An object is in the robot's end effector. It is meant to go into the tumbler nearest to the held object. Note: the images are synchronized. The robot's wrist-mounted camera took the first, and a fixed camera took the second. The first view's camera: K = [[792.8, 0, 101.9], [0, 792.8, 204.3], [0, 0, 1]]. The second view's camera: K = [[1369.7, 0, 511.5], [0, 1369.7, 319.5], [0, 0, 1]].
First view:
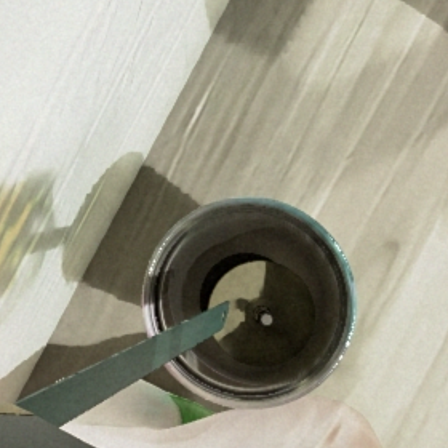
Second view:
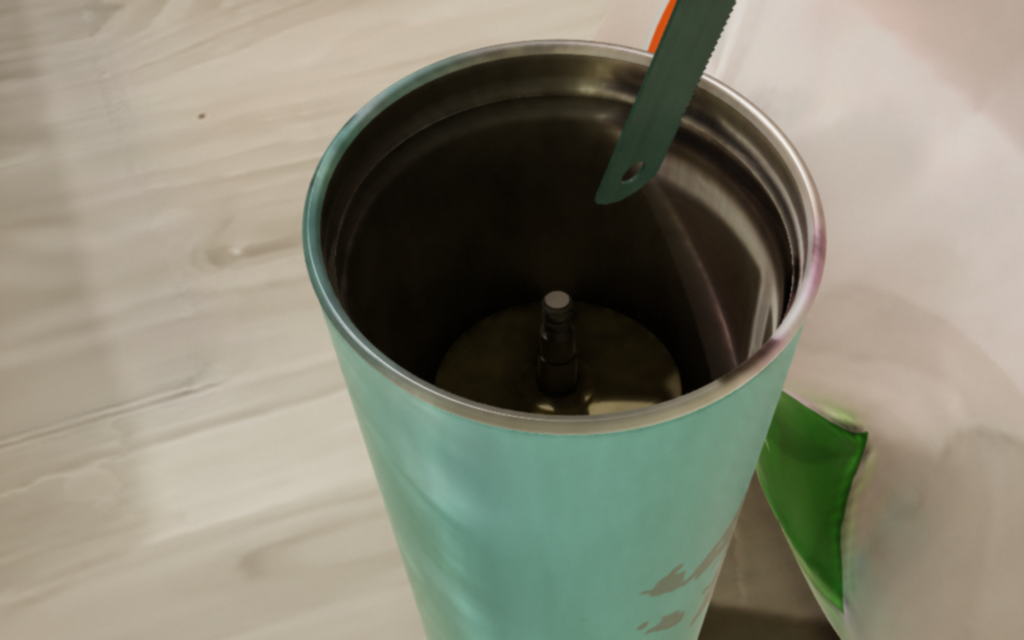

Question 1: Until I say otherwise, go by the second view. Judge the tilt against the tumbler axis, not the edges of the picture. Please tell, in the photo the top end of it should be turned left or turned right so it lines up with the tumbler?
left
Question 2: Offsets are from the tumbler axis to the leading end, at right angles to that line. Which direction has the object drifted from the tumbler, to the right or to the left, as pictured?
It has drifted to the right.
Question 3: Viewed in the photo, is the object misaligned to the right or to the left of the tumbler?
Right
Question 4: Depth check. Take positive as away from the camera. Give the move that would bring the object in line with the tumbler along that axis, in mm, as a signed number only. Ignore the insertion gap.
+2
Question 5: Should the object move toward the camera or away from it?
away
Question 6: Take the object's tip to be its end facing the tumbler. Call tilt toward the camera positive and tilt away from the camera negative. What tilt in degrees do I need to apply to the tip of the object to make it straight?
+2.9°
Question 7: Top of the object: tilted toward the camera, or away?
Toward
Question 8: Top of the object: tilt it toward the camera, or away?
Away
